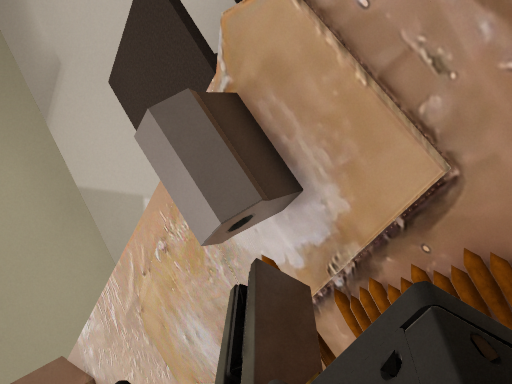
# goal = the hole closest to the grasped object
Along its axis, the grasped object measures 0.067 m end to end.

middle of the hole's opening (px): [240, 223]
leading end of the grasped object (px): [261, 254]
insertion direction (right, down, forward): [-0.54, -0.81, 0.24]
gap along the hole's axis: 14.8 mm
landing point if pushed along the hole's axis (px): [242, 224]
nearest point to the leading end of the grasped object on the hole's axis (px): [260, 253]
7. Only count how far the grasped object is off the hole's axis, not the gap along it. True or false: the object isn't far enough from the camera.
False
